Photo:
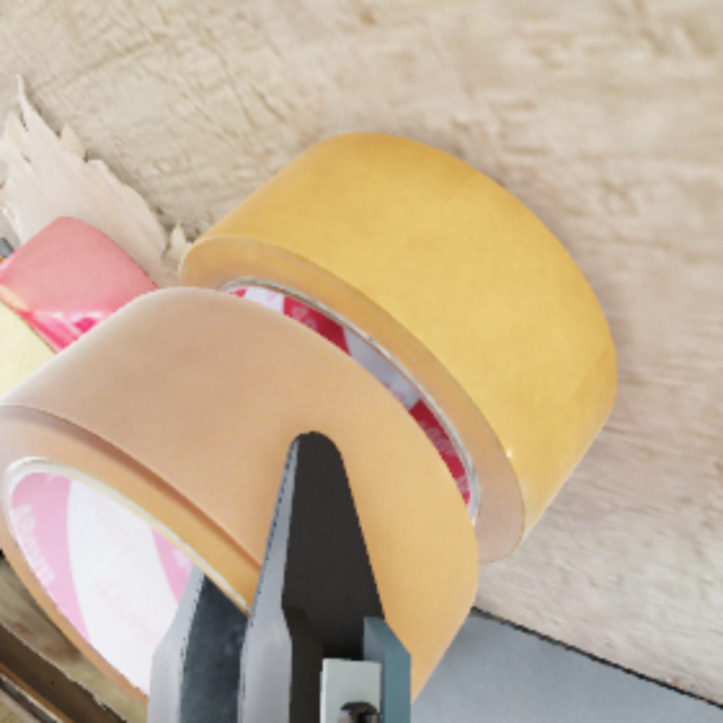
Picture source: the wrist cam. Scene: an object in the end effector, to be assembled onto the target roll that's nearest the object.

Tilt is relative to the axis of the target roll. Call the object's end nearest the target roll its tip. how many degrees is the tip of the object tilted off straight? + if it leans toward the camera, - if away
-17°
